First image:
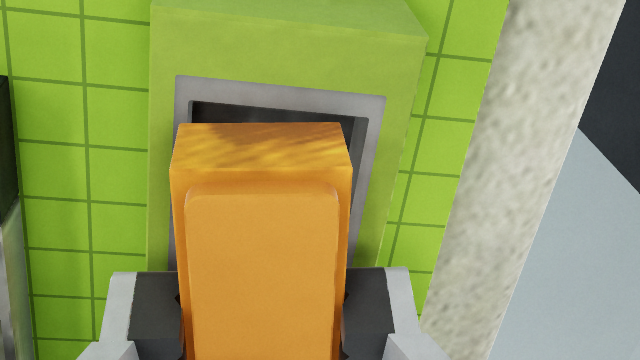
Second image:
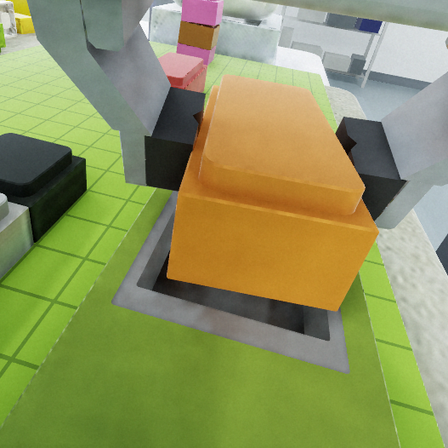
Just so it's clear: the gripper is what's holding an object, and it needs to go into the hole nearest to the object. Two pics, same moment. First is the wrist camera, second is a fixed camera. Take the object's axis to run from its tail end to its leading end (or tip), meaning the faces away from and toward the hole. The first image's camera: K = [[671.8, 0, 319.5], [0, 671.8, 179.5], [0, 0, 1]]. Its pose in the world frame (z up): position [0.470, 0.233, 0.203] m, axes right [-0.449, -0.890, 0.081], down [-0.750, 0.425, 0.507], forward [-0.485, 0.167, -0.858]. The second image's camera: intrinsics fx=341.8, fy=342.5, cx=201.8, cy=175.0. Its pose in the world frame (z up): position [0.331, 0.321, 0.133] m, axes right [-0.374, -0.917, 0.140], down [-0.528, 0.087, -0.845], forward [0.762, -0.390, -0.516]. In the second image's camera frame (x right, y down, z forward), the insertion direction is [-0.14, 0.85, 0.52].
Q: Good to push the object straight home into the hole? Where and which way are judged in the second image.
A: No. Turn the object 6 deg clockwise, as seen from its tail end. Then guide it straight in.
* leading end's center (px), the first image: (261, 253)
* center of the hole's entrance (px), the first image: (263, 247)
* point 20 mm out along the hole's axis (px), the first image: (264, 307)
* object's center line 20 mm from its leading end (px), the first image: (263, 314)
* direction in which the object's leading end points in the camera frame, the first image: [-0.09, -0.49, 0.86]
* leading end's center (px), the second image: (249, 199)
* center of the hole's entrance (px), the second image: (249, 207)
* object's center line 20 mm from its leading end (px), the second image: (268, 128)
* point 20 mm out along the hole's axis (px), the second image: (266, 139)
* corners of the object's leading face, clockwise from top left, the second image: (203, 139), (294, 156), (337, 312), (165, 279)
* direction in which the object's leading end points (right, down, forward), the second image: [-0.15, 0.85, 0.50]
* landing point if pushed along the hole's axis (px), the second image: (247, 206)
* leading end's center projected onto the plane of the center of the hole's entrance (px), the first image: (261, 247)
